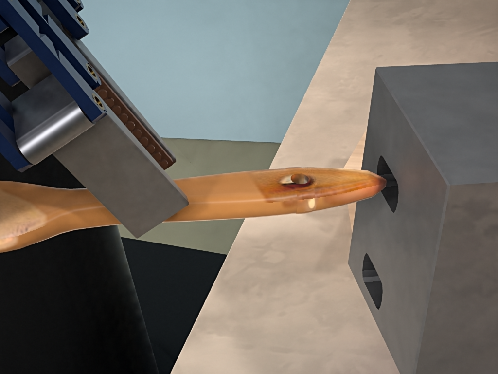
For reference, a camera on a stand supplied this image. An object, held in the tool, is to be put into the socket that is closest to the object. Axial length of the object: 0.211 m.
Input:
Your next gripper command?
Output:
Move the object 5.1 mm away from the camera. Then guide it straight in.
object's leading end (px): (385, 182)
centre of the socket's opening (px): (387, 183)
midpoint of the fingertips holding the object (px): (150, 189)
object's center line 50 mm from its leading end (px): (249, 194)
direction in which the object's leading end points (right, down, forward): [0.97, -0.08, 0.21]
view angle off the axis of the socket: 71 deg
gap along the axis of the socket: 2.4 mm
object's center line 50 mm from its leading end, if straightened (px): (249, 191)
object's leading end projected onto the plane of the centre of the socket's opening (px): (391, 182)
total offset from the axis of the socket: 5.1 mm
